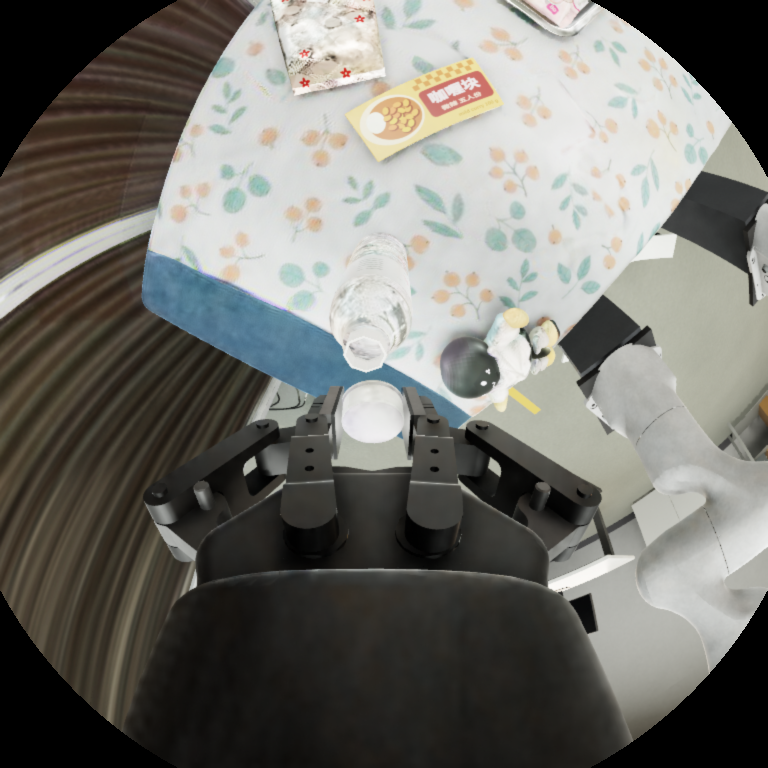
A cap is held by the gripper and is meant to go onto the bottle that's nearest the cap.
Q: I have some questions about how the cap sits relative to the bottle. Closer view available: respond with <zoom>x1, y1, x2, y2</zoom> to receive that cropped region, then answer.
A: <zoom>320, 320, 450, 450</zoom>
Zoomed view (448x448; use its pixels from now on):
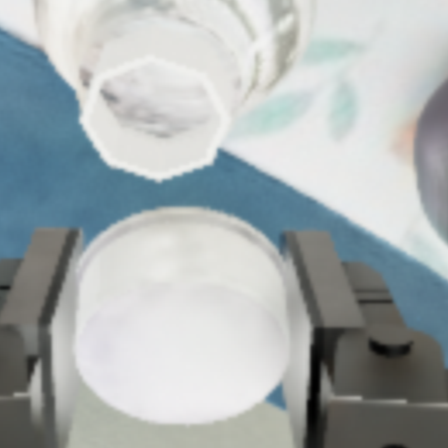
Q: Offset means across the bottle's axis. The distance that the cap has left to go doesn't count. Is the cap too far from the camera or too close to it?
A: Too far from the camera, by 4.8 mm.
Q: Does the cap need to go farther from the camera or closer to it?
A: Closer to the camera, by 4.8 mm.
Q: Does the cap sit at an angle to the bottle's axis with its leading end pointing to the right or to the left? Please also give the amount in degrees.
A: 3 deg left
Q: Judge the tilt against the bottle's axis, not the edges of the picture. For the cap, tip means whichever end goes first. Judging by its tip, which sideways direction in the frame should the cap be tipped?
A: Right
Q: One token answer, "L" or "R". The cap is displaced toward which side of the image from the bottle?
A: R
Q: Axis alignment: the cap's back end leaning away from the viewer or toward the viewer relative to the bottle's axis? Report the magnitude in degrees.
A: 0 deg
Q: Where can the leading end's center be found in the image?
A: (181, 289)
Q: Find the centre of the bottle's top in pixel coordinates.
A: (154, 120)
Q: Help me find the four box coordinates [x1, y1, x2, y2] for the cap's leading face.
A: [74, 206, 288, 361]
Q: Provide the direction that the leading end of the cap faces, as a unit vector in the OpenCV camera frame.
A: [-0.03, -0.64, 0.77]
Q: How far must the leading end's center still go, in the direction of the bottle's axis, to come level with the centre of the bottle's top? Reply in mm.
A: 35.4 mm
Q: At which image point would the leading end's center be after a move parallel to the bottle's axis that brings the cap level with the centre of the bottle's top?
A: (194, 148)
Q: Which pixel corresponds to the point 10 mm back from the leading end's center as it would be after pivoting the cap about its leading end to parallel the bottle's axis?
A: (177, 338)
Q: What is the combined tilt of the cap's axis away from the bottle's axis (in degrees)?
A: 3
